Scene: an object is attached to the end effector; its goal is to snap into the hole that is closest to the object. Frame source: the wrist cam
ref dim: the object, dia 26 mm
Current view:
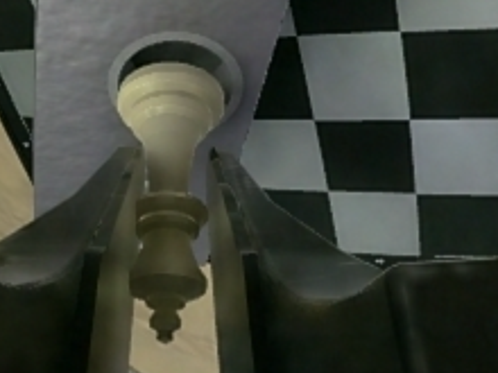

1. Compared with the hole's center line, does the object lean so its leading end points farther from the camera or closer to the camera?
closer
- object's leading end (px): (171, 97)
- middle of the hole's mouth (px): (175, 87)
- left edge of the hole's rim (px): (117, 85)
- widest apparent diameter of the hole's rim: 115 px
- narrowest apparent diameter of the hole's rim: 89 px
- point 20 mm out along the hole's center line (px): (173, 143)
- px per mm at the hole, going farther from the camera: 3.1
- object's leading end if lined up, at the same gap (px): (175, 96)
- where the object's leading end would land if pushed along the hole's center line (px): (171, 88)
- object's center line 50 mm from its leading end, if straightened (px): (165, 267)
